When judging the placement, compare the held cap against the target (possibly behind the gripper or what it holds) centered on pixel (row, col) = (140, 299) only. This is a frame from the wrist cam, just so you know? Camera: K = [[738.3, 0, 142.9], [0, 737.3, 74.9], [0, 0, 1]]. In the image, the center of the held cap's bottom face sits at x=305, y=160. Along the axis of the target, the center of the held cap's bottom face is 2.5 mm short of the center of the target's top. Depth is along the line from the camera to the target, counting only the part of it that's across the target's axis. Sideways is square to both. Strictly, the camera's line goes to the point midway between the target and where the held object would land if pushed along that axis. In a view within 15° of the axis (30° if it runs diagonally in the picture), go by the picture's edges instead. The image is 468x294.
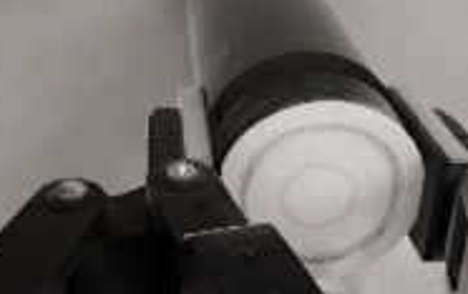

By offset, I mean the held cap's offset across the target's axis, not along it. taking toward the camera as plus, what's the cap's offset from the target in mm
-4 mm

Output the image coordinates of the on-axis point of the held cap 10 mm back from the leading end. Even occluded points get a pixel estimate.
x=315, y=188

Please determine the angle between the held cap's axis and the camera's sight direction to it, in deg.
34°

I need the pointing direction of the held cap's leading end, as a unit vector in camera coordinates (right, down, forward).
[0.00, -0.43, 0.91]

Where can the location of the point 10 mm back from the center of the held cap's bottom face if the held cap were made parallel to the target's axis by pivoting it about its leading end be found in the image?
x=314, y=188

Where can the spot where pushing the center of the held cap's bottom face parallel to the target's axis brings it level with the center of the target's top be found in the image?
x=303, y=154
